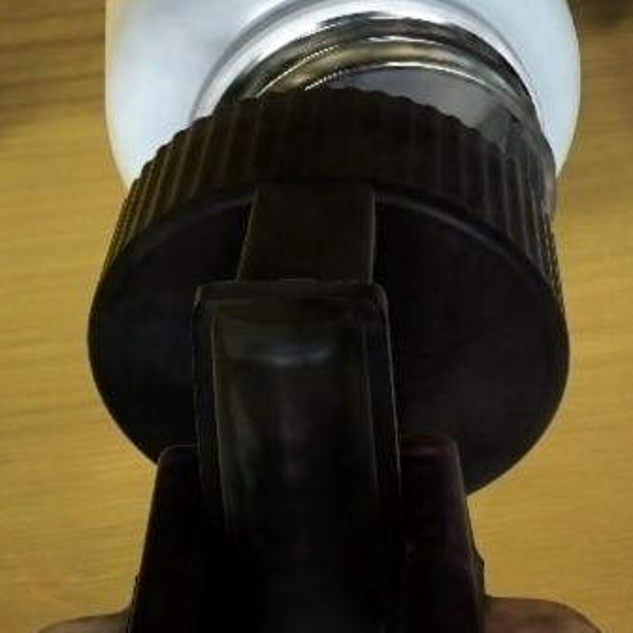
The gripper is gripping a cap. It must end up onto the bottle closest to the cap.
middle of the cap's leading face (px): [335, 272]
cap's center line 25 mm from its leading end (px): [327, 388]
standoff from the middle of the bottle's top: 13.7 mm
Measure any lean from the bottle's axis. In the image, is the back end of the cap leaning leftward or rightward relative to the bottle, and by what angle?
Leftward, 11°
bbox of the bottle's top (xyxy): [207, 60, 556, 358]
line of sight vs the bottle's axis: 35 degrees
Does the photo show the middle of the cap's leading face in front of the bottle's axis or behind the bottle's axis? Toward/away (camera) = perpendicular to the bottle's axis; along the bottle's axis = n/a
in front
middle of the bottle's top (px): [387, 221]
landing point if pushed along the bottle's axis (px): [324, 224]
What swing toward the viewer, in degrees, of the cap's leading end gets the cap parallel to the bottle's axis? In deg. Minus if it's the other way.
-2
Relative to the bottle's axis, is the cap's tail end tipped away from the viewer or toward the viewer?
away
